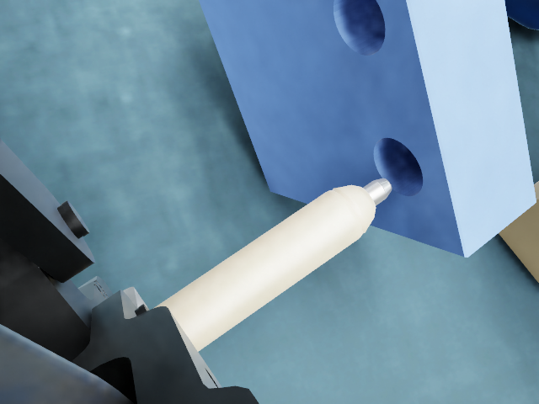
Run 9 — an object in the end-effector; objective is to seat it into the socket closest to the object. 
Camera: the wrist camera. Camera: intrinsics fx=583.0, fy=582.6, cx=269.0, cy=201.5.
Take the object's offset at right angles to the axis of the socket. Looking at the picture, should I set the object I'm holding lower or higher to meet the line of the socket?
higher
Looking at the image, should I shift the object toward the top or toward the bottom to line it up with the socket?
Shift it toward the top of the image.
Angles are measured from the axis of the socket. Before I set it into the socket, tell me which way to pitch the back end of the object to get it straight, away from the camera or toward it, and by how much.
Toward the camera by 12°
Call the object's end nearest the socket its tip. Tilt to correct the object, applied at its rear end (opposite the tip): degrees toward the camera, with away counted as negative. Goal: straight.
12°
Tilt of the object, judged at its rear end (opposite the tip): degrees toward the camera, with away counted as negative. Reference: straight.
-12°
